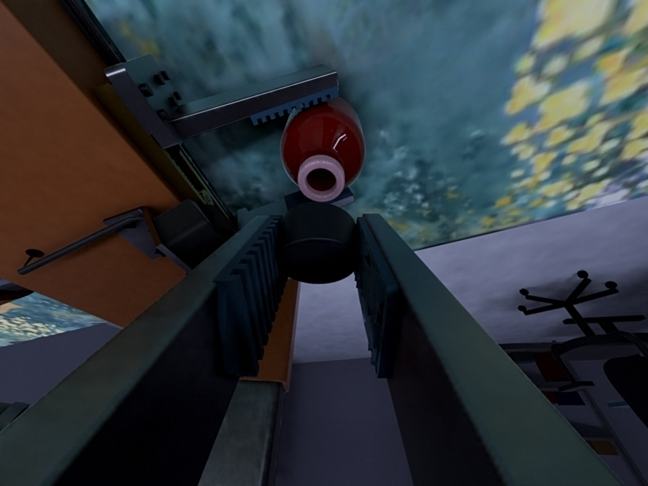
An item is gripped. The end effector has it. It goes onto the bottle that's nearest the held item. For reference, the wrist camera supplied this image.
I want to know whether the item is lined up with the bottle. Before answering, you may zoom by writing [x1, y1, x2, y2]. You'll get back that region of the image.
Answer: [200, 90, 420, 310]
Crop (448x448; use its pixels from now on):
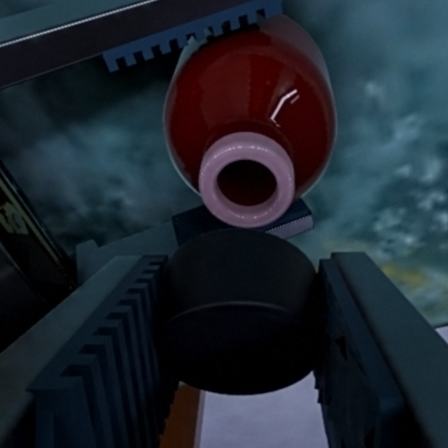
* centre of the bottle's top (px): (245, 190)
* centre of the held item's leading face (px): (240, 287)
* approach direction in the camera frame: [0.03, -0.75, 0.66]
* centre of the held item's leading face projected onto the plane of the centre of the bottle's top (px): (247, 174)
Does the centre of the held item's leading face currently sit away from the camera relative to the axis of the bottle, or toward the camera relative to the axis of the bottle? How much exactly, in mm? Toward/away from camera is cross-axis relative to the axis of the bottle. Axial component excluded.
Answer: toward, 4.1 mm
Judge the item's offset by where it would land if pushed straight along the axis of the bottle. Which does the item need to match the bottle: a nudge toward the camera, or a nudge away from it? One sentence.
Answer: It needs a nudge away from the camera.
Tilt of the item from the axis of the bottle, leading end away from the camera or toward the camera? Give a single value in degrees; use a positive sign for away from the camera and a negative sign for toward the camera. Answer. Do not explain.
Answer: -2.1
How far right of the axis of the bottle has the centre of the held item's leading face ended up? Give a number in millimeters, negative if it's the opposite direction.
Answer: +0.1
